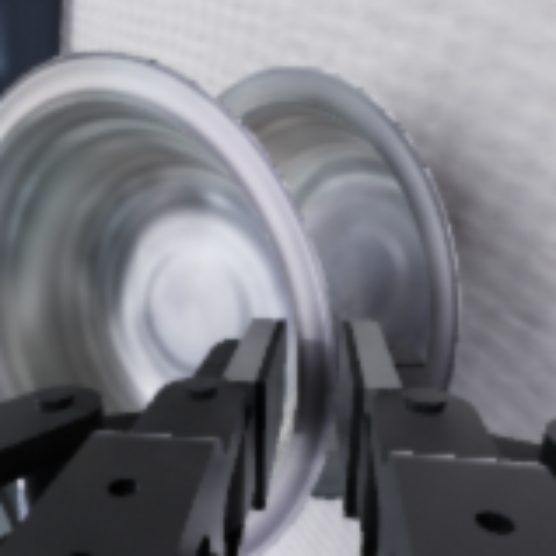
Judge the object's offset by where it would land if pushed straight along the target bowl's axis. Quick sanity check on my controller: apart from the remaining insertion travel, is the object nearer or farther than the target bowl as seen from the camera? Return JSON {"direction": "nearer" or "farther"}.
{"direction": "farther"}
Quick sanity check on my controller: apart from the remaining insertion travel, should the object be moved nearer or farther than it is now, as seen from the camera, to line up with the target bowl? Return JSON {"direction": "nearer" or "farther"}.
{"direction": "nearer"}
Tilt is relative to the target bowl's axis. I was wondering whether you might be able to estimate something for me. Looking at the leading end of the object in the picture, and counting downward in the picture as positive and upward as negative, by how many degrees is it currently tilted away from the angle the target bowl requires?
-3°
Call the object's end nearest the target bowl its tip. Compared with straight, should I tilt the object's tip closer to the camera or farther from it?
Closer to the camera.
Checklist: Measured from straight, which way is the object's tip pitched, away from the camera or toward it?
The tip is pitched 20° away from the camera.
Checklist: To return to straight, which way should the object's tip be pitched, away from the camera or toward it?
The tip should be pitched 20° toward the camera.
